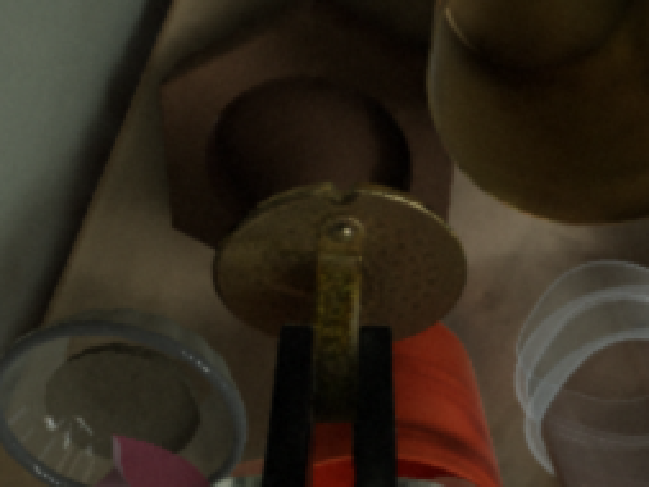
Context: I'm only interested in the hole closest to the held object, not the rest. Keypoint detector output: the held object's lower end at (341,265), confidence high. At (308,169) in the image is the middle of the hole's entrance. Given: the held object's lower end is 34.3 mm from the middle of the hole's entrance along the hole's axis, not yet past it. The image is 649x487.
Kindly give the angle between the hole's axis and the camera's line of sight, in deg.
34.6

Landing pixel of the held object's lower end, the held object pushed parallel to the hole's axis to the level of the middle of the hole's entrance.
(348,181)

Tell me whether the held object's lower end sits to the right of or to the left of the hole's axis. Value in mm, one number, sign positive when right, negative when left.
12.1

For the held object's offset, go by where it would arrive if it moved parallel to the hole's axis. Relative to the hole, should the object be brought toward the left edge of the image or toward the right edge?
It should be brought toward the left edge.

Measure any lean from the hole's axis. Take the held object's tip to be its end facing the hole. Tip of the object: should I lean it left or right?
Right.

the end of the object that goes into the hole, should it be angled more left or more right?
right

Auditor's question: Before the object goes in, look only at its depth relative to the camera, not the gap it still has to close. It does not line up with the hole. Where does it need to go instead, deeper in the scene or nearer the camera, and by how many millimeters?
Nearer the camera, 2.2 mm

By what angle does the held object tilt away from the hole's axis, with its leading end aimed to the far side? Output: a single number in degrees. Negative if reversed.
-10.1
